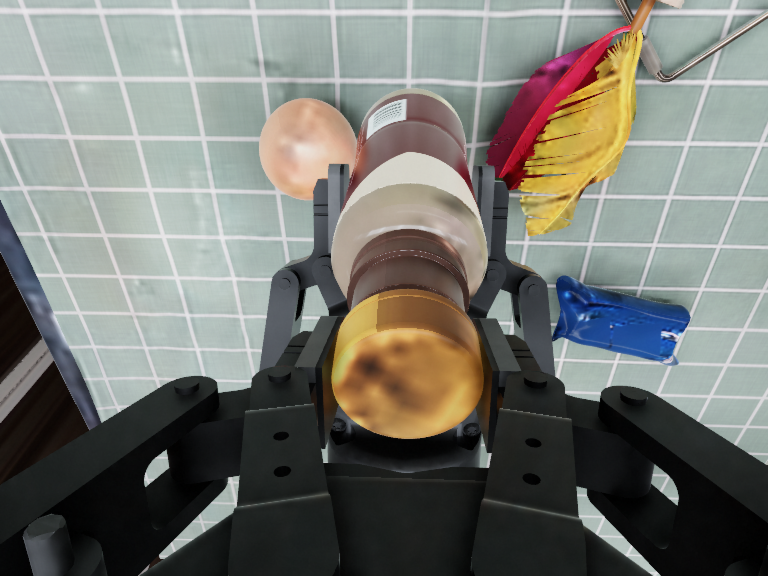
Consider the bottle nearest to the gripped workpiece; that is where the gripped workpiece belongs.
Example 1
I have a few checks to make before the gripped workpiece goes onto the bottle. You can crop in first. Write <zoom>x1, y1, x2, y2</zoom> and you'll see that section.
<zoom>300, 170, 500, 370</zoom>
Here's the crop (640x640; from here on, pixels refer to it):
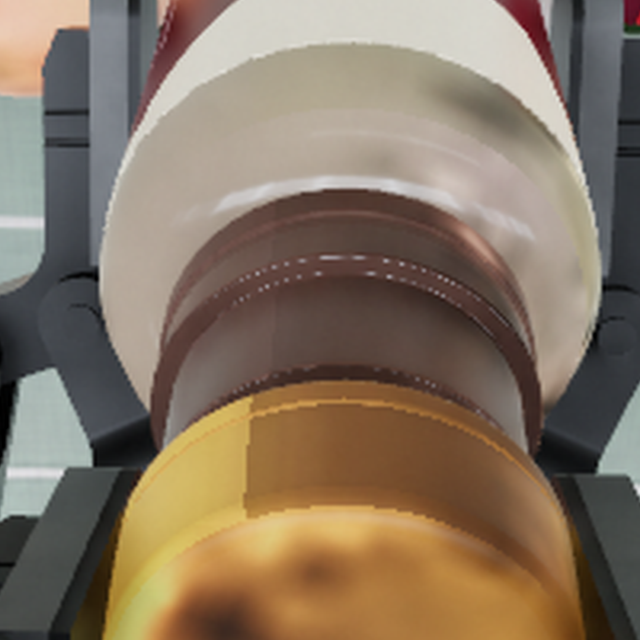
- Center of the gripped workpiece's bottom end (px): [343, 569]
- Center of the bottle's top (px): [342, 521]
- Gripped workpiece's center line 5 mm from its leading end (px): [343, 606]
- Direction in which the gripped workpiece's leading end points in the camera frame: [0.04, -0.53, 0.85]
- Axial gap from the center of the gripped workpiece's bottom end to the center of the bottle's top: 6.1 mm
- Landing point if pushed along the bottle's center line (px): [343, 525]
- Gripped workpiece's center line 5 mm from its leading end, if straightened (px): [343, 608]
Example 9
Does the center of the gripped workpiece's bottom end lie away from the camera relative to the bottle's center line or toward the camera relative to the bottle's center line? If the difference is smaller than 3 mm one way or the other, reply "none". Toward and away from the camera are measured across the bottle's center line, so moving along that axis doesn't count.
none
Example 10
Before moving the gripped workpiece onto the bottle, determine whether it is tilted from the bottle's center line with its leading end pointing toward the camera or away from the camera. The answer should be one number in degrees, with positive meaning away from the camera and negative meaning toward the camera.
2
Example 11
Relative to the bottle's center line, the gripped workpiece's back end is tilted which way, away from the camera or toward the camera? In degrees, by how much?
Toward, 2°
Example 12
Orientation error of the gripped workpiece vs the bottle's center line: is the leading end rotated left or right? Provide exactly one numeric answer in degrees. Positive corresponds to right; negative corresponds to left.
0
